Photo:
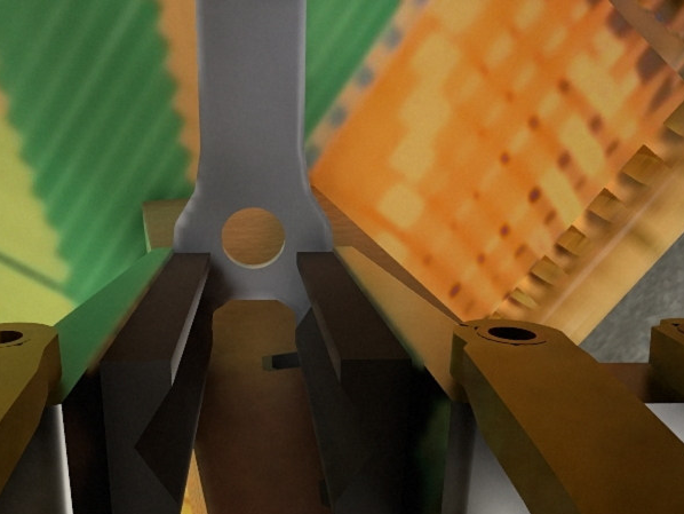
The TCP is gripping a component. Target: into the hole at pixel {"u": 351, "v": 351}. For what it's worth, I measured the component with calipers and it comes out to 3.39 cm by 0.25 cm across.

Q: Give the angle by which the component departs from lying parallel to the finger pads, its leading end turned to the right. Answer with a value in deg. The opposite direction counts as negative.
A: 0
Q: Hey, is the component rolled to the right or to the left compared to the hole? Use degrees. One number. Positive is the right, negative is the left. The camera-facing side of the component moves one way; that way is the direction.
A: -13
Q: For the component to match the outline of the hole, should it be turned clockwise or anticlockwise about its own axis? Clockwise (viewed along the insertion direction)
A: Anticlockwise
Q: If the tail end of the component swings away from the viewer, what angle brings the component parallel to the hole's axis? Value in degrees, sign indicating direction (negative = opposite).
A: -1
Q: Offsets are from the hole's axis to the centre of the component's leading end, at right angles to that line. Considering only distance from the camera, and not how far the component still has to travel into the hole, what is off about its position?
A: It is too far from the camera
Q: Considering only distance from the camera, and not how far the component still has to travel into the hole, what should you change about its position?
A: Move it closer to the camera
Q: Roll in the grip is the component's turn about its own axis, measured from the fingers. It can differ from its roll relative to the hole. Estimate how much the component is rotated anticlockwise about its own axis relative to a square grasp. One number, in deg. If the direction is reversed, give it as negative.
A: 0
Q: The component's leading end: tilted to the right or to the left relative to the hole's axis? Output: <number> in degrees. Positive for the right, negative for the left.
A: -1
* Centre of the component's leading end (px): (254, 339)
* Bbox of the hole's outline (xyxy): [271, 335, 432, 368]
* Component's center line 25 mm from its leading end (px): (253, 234)
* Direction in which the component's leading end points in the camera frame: [0.00, 0.88, 0.48]
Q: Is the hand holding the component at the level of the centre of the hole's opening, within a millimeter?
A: Yes
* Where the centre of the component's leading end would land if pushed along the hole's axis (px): (254, 343)
